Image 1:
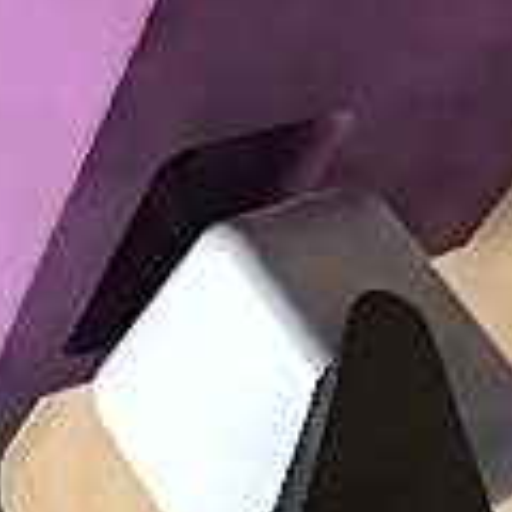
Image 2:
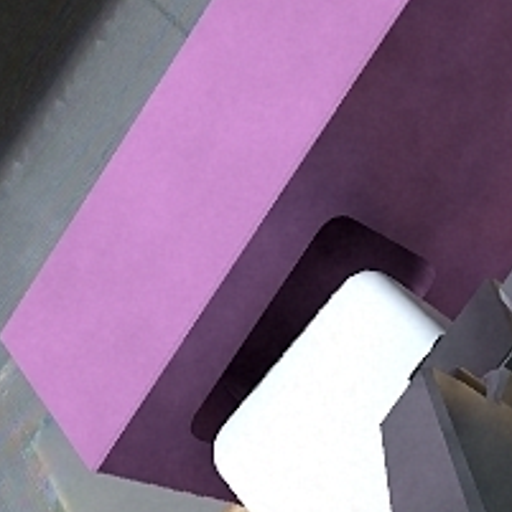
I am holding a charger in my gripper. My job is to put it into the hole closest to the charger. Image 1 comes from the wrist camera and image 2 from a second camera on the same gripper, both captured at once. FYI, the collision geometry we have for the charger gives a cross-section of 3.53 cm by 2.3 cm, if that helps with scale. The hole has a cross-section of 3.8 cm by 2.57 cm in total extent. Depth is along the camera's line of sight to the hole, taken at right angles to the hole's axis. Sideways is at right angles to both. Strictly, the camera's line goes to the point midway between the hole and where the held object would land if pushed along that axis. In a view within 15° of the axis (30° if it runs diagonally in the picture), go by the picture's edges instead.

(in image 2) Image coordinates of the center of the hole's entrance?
(317, 348)

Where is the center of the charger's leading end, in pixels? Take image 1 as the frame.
(213, 279)

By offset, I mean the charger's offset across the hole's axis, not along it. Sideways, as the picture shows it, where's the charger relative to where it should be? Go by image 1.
Too far left

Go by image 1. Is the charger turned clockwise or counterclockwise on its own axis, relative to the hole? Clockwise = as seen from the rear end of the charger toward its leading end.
Clockwise

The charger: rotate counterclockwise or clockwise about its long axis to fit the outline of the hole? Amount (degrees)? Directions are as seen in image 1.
Counterclockwise, 6°

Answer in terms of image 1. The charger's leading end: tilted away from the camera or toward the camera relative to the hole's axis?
Toward

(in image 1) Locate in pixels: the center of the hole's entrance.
(204, 241)

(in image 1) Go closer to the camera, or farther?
Closer.

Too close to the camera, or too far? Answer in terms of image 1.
Too far.

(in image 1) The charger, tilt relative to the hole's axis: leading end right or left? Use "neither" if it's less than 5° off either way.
neither

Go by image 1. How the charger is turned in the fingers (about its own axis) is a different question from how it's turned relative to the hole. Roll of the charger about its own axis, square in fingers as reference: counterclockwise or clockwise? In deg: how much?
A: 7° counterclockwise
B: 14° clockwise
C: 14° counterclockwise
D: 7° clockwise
D

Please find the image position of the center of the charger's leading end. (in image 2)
(320, 374)

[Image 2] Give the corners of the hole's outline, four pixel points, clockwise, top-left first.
(333, 207), (443, 268), (303, 469), (181, 434)

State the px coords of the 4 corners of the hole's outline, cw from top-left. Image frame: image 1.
(164, 153), (364, 104), (235, 306), (57, 363)

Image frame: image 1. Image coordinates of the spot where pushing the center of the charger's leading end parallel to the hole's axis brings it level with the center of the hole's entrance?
(196, 254)

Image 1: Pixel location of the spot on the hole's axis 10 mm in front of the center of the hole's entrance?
(253, 314)

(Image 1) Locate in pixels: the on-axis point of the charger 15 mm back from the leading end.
(291, 390)

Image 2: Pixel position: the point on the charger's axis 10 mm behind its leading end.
(360, 416)

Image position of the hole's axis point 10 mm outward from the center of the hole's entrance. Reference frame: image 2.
(355, 385)

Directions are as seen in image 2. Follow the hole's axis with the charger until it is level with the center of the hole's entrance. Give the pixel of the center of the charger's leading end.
(307, 361)
